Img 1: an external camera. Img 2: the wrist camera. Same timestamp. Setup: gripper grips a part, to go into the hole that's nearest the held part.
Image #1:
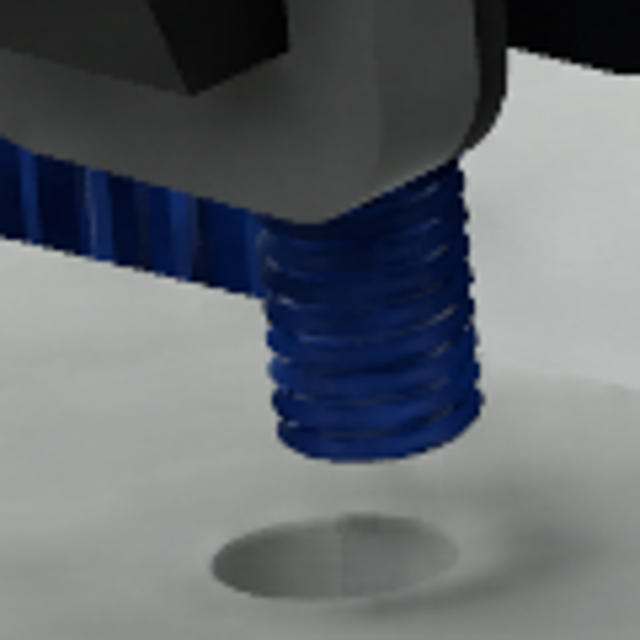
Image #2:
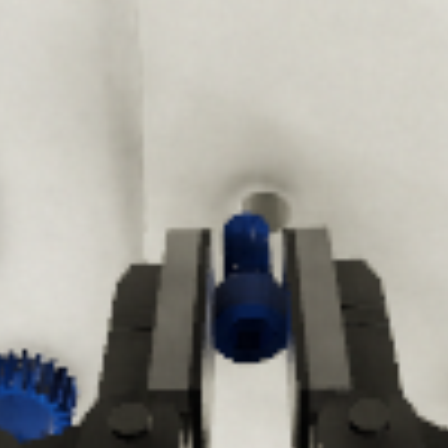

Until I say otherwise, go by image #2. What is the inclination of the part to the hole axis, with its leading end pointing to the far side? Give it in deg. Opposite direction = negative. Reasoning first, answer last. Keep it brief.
If it were straight, the part would be seen about 39° from end-on
It's seen about 36° from end-on
Its back end leans 39 - 36 = 3° to the near side, so its leading end points to the far side
=> 3

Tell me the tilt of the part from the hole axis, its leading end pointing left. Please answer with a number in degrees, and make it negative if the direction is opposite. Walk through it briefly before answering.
Leading end at (245, 230)
20 mm back along its center line: (248, 306)
If it were straight, that would be at (238, 313)
The difference has a component of 9.6 px right
At about 6.62 px/mm, that's 9.6 / 6.62 = 1.5 mm
Its back end leans asin(1.5 / 20) = 4° that way, so its leading end points left
=> 4

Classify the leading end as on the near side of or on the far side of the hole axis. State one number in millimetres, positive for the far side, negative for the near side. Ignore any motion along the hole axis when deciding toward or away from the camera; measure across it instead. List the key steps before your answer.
Image #2: leading end at (245, 230), hole at (264, 214)
Image #1: leading end at (378, 419), hole at (336, 552)
Let g be the gap along the axis, d the offset away from image #2's camera, and s the offset to the right in image #2
s ≈ -2.9 mm
In image #2 it looks 2.9 mm out along the axis: 0.62 g + 0.78 d + 0.01 s = 2.9
In image #1 it looks 4.8 mm out along the axis: 0.94 g + 0.25 d - 0.22 s = 4.8
Solving: g = 4.3 mm, d = 0.3 mm
=> 0.3
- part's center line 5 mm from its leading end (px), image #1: (368, 295)
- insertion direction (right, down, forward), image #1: [0.06, 0.95, 0.31]
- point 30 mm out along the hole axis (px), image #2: (256, 339)
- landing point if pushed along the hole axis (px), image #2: (247, 214)
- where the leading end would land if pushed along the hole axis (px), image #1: (387, 529)

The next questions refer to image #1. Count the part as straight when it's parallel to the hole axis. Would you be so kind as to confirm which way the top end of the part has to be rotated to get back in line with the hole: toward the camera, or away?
Away
